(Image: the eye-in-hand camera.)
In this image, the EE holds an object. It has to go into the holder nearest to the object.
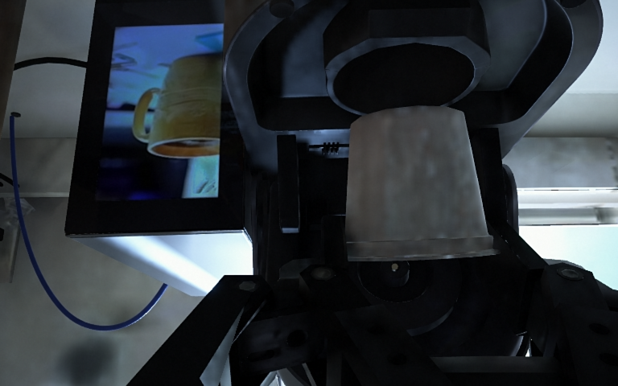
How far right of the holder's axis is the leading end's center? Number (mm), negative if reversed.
0

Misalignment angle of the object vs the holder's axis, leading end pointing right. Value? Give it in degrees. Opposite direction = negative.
2

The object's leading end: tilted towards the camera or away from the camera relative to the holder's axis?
towards

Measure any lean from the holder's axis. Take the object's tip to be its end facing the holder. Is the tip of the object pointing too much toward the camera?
Yes
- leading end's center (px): [406, 119]
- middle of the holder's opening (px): [402, 83]
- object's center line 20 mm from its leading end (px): [410, 180]
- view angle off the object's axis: 77 degrees
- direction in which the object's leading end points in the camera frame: [-0.05, -0.99, 0.09]
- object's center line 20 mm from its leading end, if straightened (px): [412, 176]
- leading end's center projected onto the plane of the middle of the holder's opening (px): [403, 84]
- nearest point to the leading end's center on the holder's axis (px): [405, 118]
